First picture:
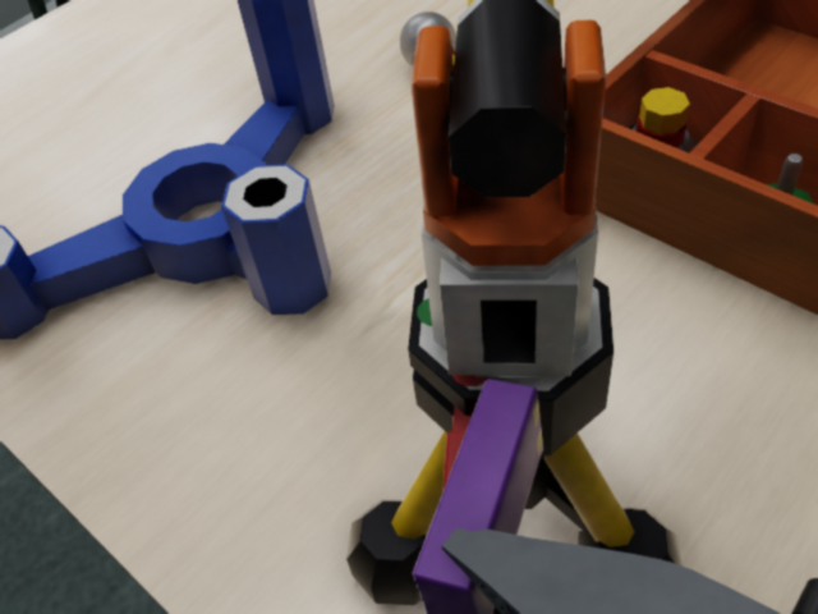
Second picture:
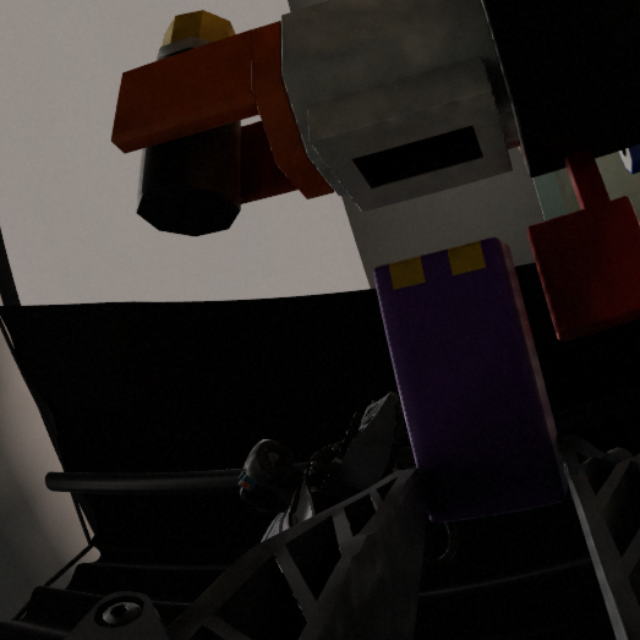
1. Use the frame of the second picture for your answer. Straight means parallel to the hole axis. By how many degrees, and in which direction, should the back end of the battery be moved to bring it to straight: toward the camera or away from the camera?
15°, toward the camera
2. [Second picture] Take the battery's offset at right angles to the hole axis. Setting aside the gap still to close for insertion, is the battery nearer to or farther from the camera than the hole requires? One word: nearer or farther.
nearer
